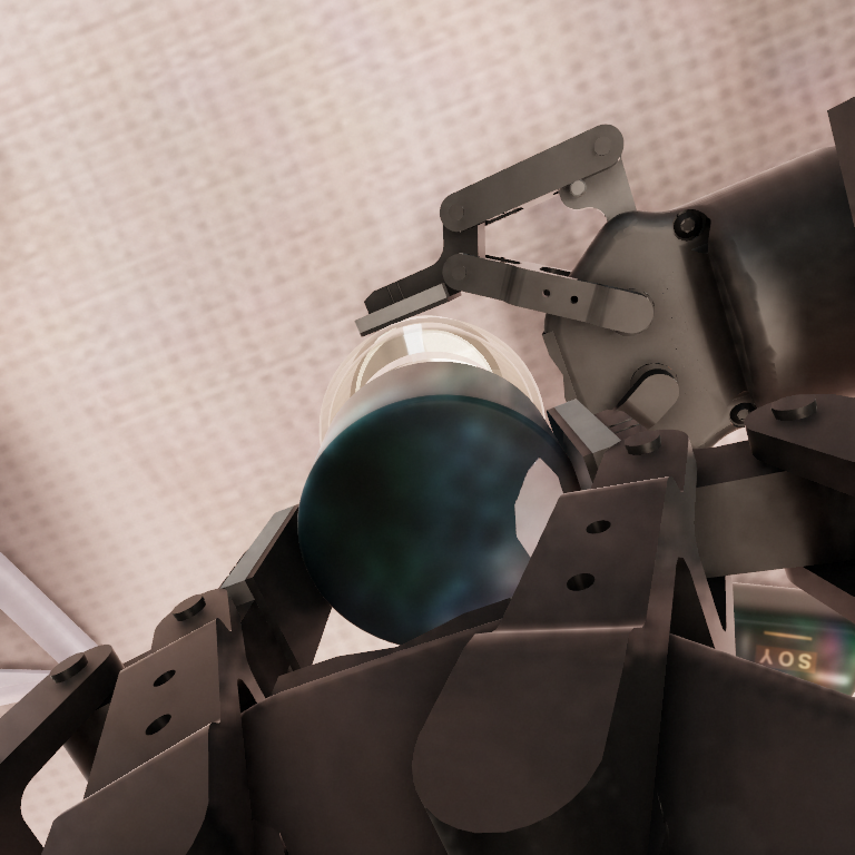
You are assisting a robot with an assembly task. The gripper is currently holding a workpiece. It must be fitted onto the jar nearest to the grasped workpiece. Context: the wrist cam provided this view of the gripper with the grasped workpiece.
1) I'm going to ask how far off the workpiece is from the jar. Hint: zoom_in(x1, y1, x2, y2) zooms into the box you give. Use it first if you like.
zoom_in(260, 330, 650, 720)
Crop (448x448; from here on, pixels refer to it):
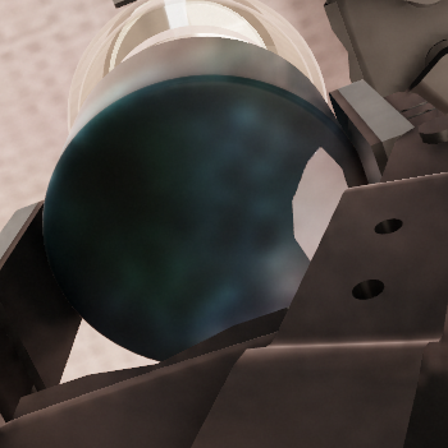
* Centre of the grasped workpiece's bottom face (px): (204, 169)
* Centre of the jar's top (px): (202, 148)
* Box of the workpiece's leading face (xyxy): [67, 36, 341, 284]
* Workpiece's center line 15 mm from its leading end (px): (207, 202)
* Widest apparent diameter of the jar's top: 232 px
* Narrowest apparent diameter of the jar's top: 222 px
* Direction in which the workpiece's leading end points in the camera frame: [-0.01, -0.35, 0.94]
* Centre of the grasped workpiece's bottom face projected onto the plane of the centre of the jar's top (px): (202, 151)
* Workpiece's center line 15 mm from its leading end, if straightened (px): (207, 191)
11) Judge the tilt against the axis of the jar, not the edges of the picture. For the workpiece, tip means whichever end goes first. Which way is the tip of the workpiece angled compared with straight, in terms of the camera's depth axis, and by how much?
Toward the camera, 8°
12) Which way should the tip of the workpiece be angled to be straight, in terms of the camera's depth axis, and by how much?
Away from the camera, 8°
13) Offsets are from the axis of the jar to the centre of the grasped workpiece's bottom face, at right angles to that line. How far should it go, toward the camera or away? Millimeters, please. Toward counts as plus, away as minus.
+1 mm
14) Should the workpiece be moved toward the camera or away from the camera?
toward the camera
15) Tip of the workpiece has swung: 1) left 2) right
2
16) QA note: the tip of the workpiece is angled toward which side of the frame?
Right
